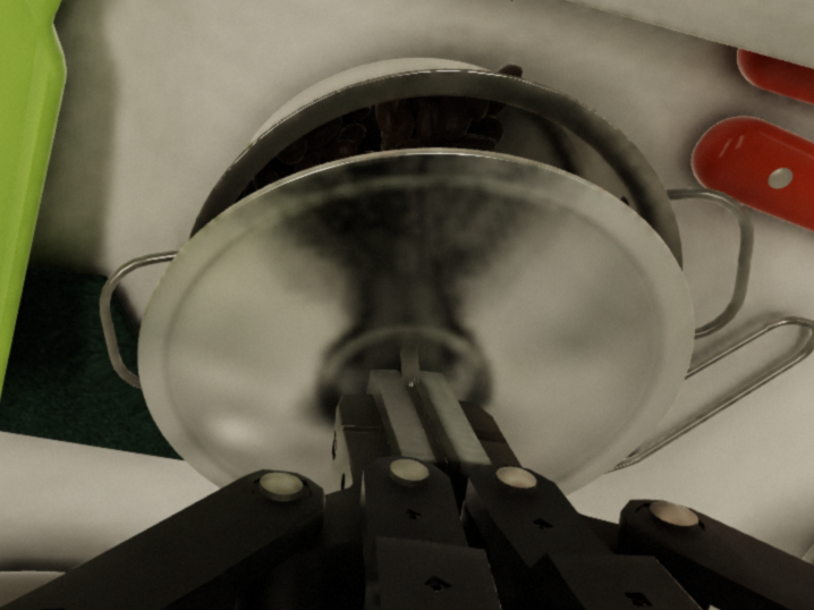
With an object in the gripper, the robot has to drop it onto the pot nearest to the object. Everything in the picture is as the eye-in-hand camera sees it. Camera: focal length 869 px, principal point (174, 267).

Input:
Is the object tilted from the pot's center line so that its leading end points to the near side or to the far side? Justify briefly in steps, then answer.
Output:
If it were straight, the object would be seen about 35° from end-on
It's seen about 46° from end-on
Its rear end leans 46 - 35 = 11° to the far side, so its leading end points to the near side
=> Near side

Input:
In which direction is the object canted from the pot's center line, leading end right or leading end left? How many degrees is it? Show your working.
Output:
Leading end at (400, 372)
10 mm back along its center line: (406, 412)
If it were straight, that would be at (407, 403)
The difference has a component of 3.0 px left
At about 5.68 px/mm, that's 3.0 / 5.68 = 0.5 mm
Its rear end leans asin(0.5 / 10) = 3° that way, so its leading end points right
=> 3° right

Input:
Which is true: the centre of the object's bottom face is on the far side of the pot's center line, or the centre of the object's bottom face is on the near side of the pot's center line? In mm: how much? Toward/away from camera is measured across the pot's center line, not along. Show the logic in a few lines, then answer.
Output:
Leading end at (400, 372), pot at (420, 309)
Gap along the axis ≈ 18.3 mm
Pushed straight on, it lands at (389, 322)
Its miss has a component of 6.0 px to the far side
Scale that way ≈ 4.14 px/mm
Offset = 6.0 / 4.14 = 1.4 mm
=> 1.4 mm to the far side
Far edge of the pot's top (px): (464, 492)
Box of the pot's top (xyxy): [180, 70, 682, 495]
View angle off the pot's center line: 31°
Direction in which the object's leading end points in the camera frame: [0.09, -0.63, 0.77]
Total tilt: 12°
